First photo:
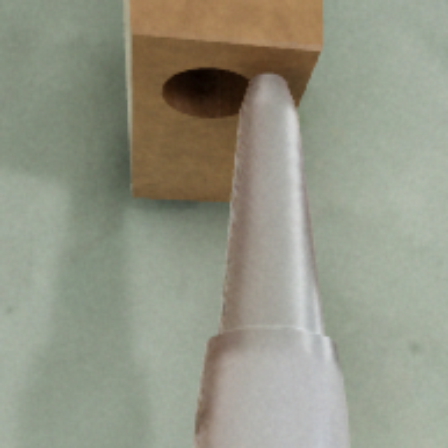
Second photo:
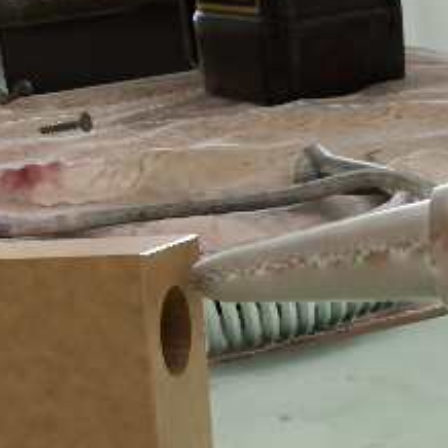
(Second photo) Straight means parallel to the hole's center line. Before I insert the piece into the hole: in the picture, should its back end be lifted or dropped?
Dropped
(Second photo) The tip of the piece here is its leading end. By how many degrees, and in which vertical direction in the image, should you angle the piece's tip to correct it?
5° up
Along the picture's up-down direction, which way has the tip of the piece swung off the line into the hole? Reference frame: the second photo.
Downward
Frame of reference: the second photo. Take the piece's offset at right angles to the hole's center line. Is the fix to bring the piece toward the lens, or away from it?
Toward the lens, 6.1 mm.
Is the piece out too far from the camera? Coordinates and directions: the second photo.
Yes
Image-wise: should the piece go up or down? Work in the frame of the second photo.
Down
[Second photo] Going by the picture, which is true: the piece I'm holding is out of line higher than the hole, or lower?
higher
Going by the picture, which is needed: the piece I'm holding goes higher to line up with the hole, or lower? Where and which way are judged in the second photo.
lower
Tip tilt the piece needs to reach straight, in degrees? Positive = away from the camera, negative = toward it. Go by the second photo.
-3°
